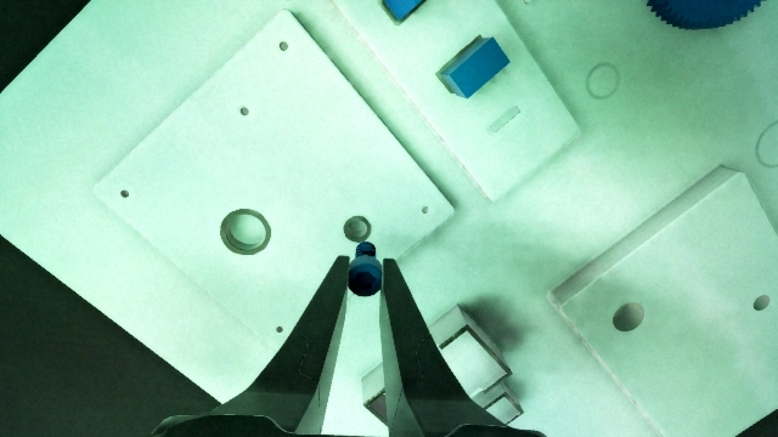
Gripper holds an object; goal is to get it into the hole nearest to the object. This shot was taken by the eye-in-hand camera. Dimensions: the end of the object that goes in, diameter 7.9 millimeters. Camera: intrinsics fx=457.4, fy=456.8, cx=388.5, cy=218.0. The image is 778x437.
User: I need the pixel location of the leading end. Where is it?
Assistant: (365, 250)
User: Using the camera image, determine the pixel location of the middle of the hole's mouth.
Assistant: (357, 229)
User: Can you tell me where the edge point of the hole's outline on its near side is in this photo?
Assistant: (356, 220)
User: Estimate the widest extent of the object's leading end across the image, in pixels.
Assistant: 20 px
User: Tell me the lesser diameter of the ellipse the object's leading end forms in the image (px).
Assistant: 19 px
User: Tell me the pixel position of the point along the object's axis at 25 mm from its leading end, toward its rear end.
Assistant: (365, 277)
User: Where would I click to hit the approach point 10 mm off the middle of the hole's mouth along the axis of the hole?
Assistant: (358, 237)
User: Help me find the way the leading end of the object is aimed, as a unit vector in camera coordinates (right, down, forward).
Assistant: [-0.04, -0.30, 0.95]
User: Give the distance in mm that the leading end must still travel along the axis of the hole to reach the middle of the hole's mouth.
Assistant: 28.4 mm
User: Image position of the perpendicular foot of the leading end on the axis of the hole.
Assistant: (360, 254)
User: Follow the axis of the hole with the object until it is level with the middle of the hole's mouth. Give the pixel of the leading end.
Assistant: (362, 225)
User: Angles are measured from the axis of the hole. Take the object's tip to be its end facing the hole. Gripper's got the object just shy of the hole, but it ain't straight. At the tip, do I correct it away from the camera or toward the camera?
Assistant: Toward
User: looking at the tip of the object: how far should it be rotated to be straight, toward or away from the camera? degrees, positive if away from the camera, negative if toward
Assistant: -2.0°
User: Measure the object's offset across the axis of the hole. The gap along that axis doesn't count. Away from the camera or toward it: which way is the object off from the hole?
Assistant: toward
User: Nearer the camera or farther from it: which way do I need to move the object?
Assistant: Farther from it.
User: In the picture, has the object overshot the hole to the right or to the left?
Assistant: It has overshot to the right.
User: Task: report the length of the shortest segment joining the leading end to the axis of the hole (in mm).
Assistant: 2.7 mm
